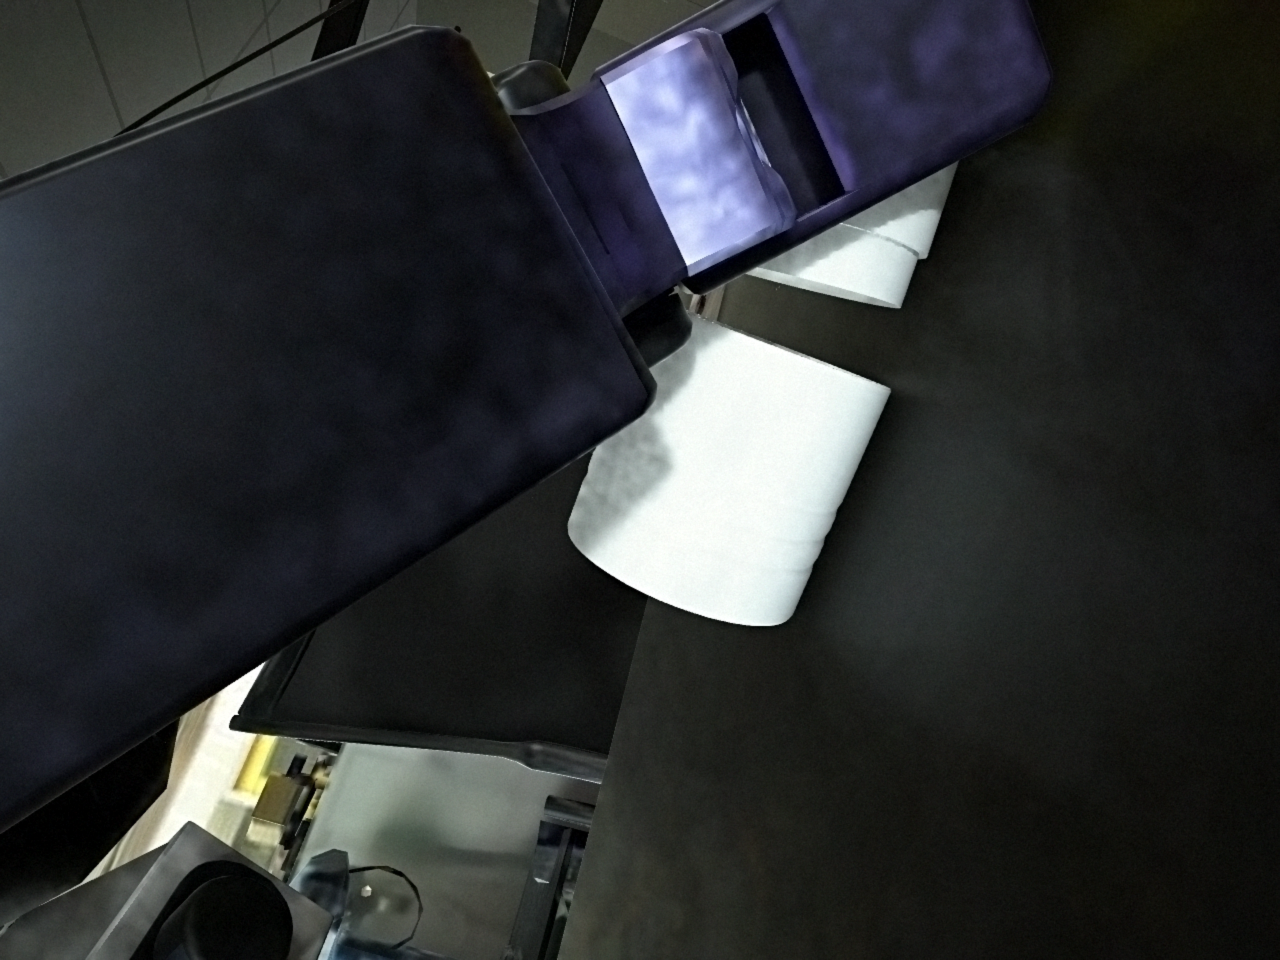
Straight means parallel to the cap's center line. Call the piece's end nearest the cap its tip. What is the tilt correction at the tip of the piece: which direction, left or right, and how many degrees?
Left, 6°

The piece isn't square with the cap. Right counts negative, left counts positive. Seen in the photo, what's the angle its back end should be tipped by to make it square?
-6°
